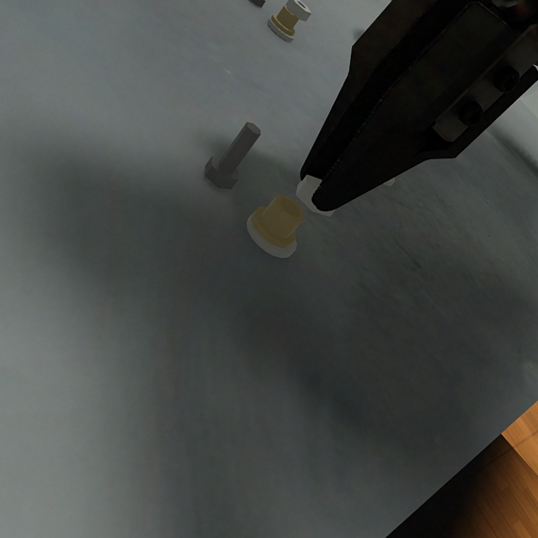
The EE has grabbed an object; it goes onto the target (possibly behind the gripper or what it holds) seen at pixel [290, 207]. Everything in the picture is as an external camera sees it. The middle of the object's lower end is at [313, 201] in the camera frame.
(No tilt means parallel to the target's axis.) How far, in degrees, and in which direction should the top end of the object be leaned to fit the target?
4.6° to the right
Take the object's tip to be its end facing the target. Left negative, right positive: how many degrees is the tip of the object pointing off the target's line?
4.6°
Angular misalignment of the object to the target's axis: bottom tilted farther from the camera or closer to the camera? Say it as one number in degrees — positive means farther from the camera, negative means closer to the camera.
-2.9
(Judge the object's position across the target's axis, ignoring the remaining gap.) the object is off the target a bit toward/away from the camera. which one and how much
away, 3.8 mm
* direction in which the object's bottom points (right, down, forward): [-0.55, 0.67, 0.50]
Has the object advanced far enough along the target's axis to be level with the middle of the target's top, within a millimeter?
no
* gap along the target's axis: 4.4 mm
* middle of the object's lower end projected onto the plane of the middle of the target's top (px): [304, 211]
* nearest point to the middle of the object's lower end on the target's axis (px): [299, 196]
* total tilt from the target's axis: 5.4 deg
